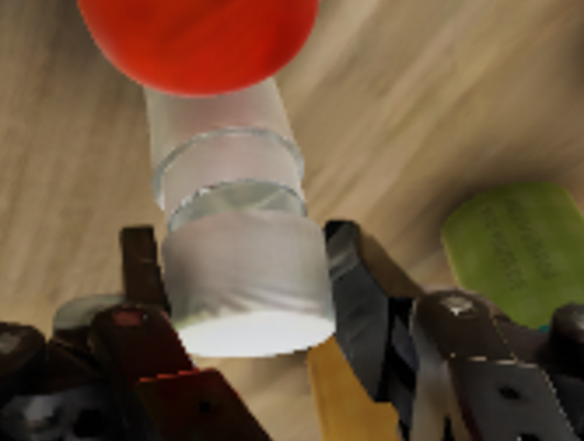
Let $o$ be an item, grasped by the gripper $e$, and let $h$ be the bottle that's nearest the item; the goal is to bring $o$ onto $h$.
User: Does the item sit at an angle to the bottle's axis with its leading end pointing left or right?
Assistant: Right
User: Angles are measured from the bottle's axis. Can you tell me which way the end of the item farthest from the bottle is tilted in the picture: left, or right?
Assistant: Left
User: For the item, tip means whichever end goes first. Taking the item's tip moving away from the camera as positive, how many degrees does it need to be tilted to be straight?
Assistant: 14°
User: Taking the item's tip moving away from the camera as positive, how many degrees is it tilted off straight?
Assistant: -14°
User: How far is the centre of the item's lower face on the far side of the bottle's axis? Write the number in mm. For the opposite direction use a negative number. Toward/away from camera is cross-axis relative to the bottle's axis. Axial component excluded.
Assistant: -2
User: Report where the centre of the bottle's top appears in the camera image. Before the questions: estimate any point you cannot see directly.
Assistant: [236, 225]
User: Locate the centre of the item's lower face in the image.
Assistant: [240, 242]
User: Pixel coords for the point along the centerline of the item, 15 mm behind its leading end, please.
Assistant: [249, 314]
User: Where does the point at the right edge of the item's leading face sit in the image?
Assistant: [324, 233]
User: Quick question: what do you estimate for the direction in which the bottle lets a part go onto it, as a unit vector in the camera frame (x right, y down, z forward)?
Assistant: [-0.05, -0.74, 0.67]
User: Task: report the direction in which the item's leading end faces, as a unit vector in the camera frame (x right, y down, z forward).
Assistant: [-0.04, -0.89, 0.46]
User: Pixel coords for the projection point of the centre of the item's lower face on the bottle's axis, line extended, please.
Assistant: [241, 247]
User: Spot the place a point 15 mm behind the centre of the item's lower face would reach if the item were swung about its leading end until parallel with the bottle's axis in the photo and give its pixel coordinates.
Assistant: [252, 306]
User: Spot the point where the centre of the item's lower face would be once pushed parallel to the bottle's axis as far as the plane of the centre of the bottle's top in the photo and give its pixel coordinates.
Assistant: [236, 220]
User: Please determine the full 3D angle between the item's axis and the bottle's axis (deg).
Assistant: 15
